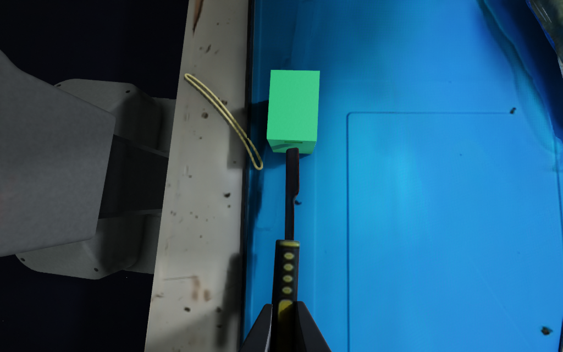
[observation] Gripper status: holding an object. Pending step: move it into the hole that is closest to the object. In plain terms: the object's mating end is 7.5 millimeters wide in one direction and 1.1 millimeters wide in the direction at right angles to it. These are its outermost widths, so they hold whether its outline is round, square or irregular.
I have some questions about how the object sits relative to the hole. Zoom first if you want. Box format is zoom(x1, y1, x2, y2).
zoom(250, 110, 350, 210)
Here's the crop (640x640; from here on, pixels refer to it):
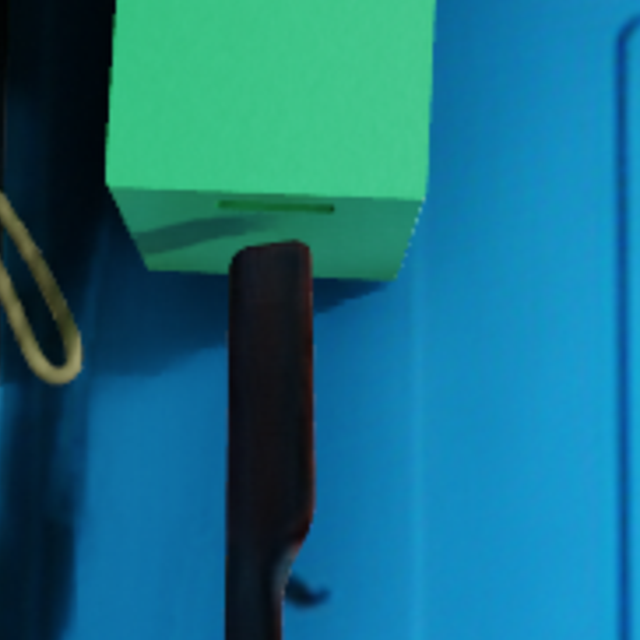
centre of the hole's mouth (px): (274, 206)
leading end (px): (273, 240)
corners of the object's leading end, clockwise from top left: (234, 235), (312, 240), (312, 244), (234, 240)
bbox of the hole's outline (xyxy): [215, 200, 334, 212]
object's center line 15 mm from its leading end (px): (263, 428)
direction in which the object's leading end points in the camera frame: [0.06, -0.97, 0.22]
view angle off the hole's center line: 76.4°
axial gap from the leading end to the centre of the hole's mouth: 2 mm
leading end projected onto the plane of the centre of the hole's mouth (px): (275, 211)
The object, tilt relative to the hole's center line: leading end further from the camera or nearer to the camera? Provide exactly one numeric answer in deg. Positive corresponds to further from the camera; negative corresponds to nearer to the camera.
7.3
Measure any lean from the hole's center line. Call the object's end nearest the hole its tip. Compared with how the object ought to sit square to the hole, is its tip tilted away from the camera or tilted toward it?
Away from the camera
